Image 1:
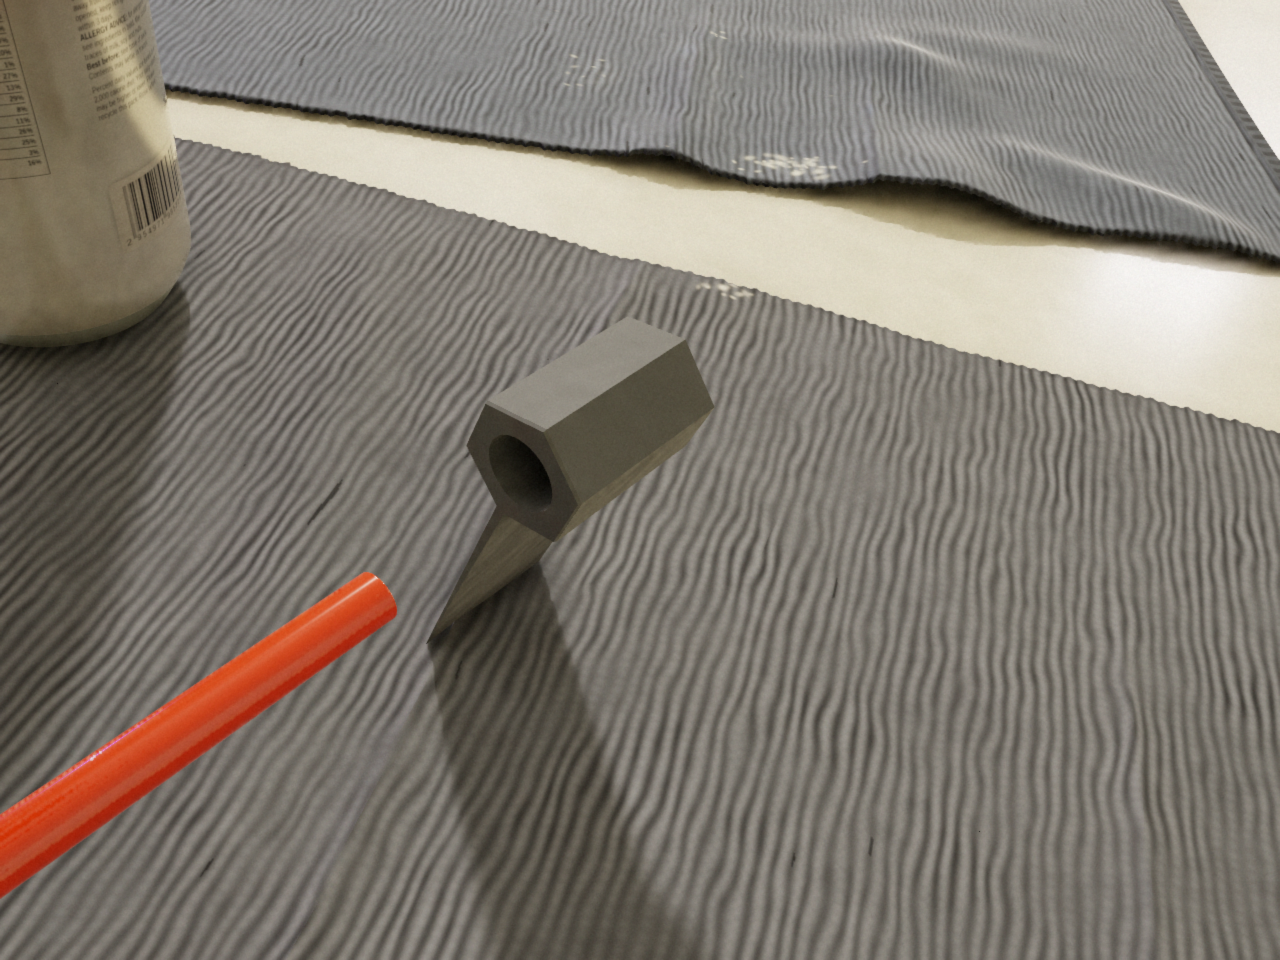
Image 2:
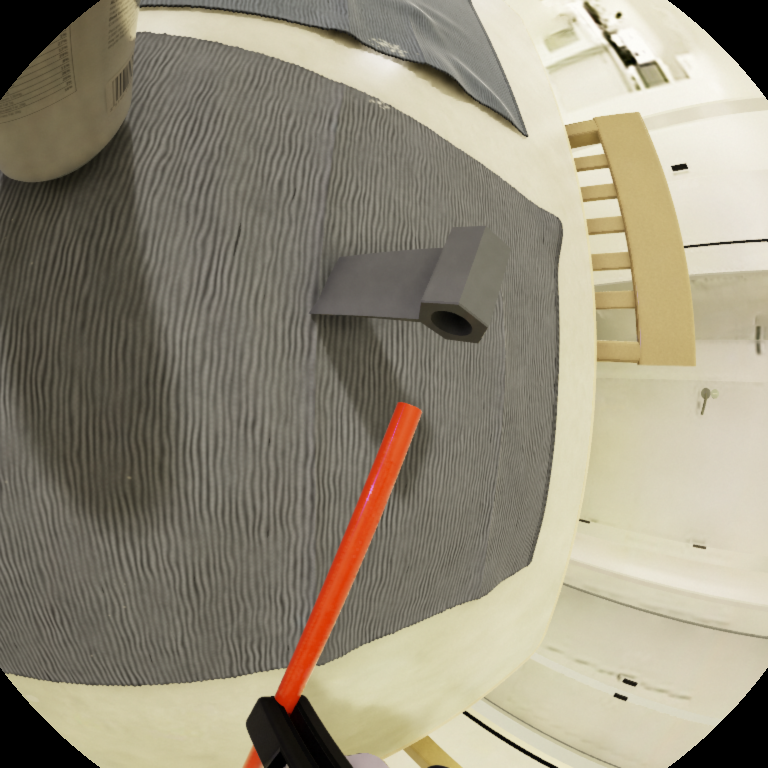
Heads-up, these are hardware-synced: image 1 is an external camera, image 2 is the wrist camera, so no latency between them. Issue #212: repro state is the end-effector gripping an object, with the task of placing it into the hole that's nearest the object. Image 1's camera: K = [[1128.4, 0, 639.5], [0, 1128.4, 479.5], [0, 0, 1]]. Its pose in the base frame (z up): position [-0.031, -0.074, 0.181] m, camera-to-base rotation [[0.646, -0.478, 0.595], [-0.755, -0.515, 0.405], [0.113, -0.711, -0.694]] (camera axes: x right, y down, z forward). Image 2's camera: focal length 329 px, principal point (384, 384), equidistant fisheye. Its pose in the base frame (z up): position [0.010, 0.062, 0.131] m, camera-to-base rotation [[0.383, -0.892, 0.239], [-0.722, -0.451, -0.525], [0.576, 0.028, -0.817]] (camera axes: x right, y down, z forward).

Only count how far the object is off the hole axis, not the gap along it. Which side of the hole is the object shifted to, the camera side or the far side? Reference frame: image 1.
The far side, 3.3 mm.

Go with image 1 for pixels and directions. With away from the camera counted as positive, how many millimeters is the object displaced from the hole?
3.3 mm
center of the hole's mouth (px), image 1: (520, 474)
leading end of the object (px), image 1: (379, 595)
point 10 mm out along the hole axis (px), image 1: (469, 508)
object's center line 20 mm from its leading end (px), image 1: (252, 682)
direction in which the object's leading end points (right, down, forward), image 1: [0.64, -0.47, 0.61]
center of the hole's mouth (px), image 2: (451, 323)
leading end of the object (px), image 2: (409, 407)
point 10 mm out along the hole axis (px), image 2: (440, 353)
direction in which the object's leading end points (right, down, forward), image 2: [0.37, -0.90, 0.25]
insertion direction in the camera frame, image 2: [0.38, -0.89, 0.24]
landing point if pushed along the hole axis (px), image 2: (441, 326)
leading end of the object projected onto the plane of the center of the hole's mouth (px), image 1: (521, 497)

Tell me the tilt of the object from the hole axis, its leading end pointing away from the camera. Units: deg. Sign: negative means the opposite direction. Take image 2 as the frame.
0

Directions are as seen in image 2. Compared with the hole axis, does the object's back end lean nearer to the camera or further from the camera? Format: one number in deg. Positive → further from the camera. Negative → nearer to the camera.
0
